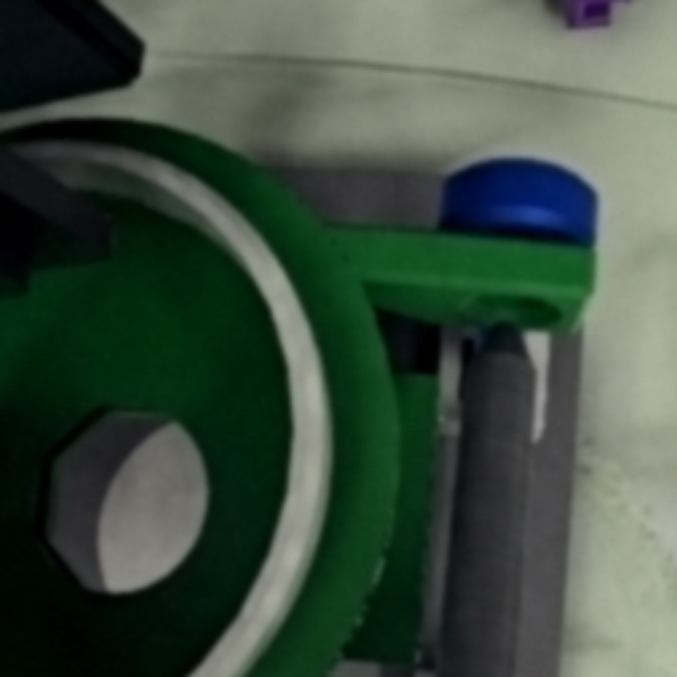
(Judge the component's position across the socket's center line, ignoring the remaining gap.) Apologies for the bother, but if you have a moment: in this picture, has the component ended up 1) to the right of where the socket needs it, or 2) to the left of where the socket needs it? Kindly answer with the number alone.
2

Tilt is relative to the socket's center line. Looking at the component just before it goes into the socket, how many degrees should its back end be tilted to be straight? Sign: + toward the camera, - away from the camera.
-17°

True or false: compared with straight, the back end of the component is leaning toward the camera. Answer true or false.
true
